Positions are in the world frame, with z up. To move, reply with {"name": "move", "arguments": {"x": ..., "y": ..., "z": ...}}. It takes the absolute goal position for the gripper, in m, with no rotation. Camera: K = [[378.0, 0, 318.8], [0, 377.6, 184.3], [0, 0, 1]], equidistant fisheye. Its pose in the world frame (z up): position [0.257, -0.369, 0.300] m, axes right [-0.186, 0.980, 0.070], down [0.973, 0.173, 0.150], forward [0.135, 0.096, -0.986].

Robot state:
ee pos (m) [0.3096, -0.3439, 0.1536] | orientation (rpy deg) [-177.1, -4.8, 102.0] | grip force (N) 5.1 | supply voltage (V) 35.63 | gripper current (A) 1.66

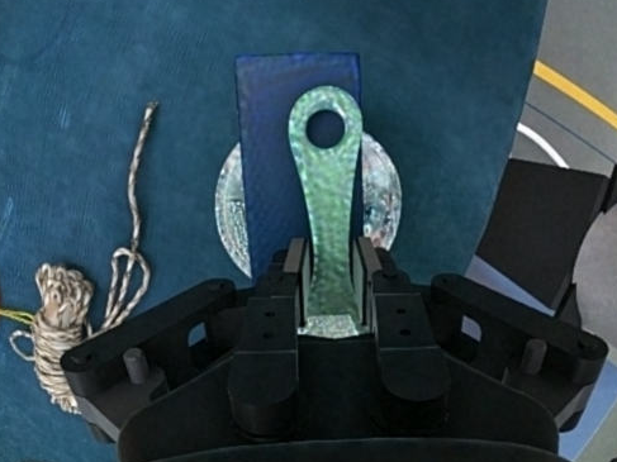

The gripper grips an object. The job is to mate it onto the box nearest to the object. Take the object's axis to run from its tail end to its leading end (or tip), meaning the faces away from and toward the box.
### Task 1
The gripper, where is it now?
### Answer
[0.3096, -0.3439, 0.1536]
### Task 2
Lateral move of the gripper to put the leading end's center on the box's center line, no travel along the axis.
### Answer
{"name": "move", "arguments": {"x": 0.2930, "y": -0.3578, "z": 0.1536}}
